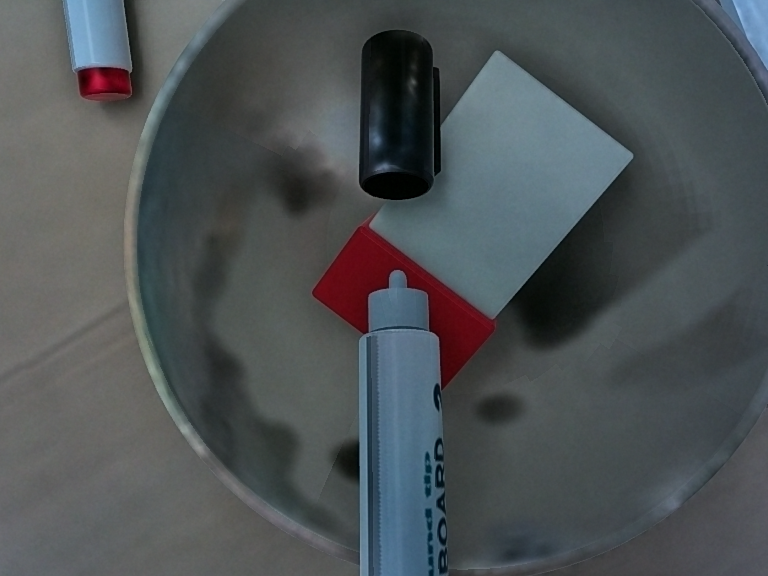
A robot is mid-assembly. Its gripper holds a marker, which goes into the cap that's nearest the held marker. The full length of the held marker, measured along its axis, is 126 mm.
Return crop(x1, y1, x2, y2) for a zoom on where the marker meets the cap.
crop(120, 90, 550, 520)
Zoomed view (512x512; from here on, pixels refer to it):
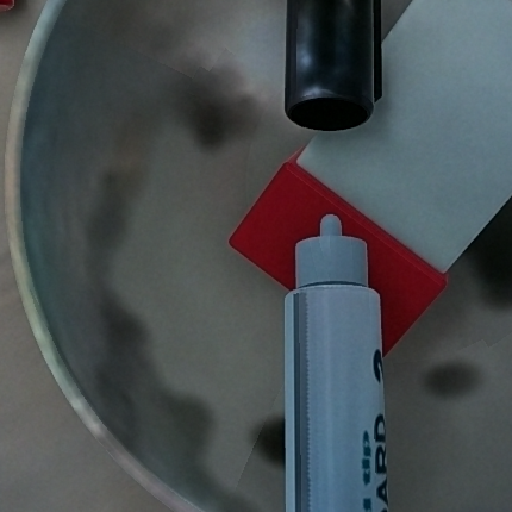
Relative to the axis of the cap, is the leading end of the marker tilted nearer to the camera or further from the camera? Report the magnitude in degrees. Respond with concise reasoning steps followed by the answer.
If it were straight, the marker would be seen about 73° from end-on
It's seen about 72° from end-on
Its tail end leans 73 - 72 = 1° nearer to the camera, so its leading end points further from the camera
=> 1 degree further
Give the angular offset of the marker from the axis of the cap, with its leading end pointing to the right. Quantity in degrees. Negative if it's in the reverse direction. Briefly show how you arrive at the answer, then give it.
Leading end at (330, 214)
30 mm back along its center line: (334, 403)
If it were straight, that would be at (329, 403)
The difference has a component of 5.2 px to the right
At about 6.59 px/mm, that's 5.2 / 6.59 = 0.8 mm
Its tail end leans asin(0.8 / 30) = 2° that way, so its leading end points to the left
=> -2
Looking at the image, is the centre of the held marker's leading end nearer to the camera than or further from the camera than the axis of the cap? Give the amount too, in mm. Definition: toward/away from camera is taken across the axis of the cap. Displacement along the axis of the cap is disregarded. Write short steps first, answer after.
Leading end at (330, 214), cap at (329, 115)
Gap along the axis ≈ 16.6 mm
Pushed straight in, it lands at (330, 119)
Its miss has a component of 4.3 px further from the camera
Scale that way ≈ 2.45 px/mm
Offset = 4.3 / 2.45 = 1.8 mm
=> 1.8 mm further
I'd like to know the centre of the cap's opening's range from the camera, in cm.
13.5 cm
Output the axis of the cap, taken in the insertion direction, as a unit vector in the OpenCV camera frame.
[0.01, -0.96, 0.27]
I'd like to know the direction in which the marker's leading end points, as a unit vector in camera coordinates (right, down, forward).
[-0.02, -0.96, 0.29]
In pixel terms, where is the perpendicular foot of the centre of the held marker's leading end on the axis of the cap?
(328, 211)
